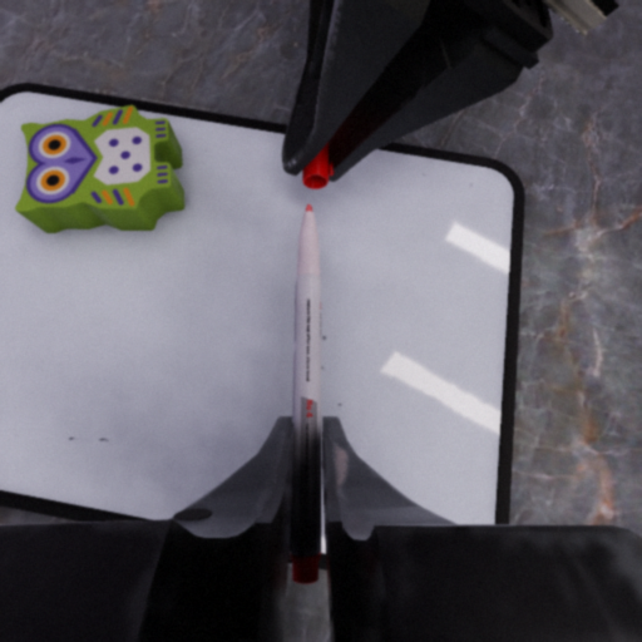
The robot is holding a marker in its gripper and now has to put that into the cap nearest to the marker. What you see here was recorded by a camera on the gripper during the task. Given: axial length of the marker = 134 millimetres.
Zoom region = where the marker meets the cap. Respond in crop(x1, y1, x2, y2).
crop(260, 150, 390, 280)
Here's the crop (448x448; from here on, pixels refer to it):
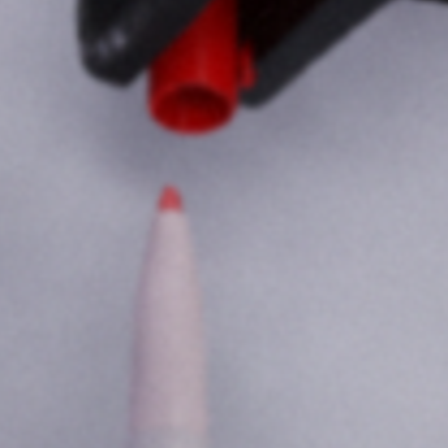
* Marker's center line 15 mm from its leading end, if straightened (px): (170, 305)
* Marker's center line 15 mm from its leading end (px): (169, 302)
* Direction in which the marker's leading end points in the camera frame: [0.00, -0.96, 0.29]
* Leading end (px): (170, 188)

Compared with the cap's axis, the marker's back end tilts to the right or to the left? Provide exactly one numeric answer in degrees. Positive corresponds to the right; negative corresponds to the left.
0

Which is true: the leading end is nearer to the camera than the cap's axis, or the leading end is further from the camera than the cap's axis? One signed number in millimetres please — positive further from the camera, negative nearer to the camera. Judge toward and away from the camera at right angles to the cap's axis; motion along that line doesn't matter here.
+3.6

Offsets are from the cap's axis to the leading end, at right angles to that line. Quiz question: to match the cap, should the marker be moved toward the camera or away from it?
Toward it
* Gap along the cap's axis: 8.2 mm
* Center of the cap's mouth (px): (192, 109)
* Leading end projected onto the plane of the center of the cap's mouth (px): (170, 126)
